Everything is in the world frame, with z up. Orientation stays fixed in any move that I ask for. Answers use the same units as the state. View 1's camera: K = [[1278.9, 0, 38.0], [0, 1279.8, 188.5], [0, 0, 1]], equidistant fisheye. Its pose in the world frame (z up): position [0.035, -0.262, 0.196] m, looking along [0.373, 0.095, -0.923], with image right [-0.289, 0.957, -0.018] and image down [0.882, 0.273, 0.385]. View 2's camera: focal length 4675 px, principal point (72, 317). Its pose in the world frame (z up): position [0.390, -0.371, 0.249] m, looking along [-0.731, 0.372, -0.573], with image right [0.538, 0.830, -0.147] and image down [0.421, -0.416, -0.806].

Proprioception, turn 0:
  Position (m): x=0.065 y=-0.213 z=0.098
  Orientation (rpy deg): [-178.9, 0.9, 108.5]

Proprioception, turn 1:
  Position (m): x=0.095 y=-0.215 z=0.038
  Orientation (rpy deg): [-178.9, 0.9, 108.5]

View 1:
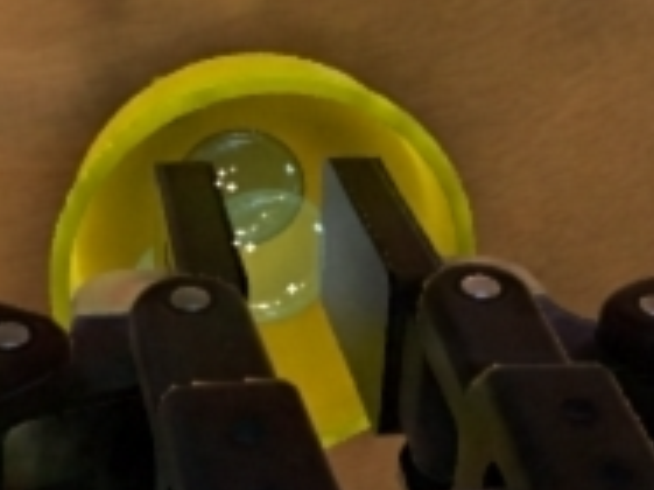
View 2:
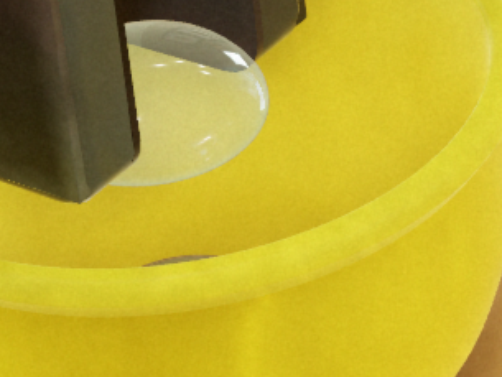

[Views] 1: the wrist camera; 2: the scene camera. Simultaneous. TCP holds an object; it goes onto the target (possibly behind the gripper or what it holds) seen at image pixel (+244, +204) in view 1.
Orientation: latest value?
[-178.9, 0.9, 108.5]

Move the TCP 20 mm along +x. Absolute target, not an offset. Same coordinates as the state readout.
x=0.115 y=-0.215 z=0.038

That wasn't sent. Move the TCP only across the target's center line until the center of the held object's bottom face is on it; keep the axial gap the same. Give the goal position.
x=0.095 y=-0.215 z=0.038
